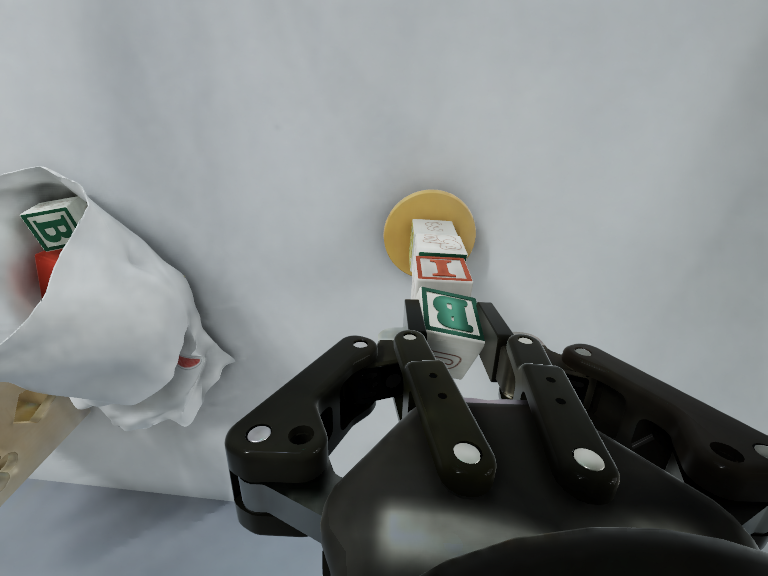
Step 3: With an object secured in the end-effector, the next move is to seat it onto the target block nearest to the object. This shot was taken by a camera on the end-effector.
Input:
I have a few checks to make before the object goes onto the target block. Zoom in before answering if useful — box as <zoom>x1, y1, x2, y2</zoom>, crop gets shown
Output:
<zoom>360, 250, 490, 380</zoom>
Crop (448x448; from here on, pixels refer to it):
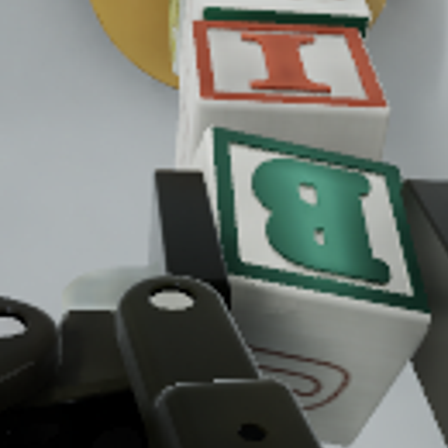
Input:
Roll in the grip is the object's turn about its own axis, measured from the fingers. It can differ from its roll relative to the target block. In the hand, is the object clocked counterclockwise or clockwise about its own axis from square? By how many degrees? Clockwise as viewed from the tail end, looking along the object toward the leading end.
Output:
clockwise, 13°
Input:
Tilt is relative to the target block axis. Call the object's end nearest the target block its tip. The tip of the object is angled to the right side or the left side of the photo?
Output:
It is angled to the right side.
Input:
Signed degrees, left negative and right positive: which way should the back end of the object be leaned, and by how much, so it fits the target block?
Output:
+2°
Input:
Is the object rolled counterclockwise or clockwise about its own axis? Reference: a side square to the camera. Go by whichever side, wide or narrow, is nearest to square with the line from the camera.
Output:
clockwise
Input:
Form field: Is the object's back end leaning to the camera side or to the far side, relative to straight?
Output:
The back end leans 10° to the far side.
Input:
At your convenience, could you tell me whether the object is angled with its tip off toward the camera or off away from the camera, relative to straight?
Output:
Toward
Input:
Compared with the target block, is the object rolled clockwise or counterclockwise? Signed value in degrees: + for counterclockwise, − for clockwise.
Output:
-12
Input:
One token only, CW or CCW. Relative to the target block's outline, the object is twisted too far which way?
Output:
CW
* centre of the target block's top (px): (282, 187)
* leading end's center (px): (270, 213)
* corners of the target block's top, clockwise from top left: (196, 99), (394, 108), (362, 270), (179, 260)
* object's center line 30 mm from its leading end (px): (289, 368)
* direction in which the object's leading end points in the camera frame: [0.03, -0.64, 0.77]
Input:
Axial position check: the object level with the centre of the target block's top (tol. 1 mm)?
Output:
no
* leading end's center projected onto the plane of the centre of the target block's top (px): (265, 189)
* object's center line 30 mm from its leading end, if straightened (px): (294, 341)
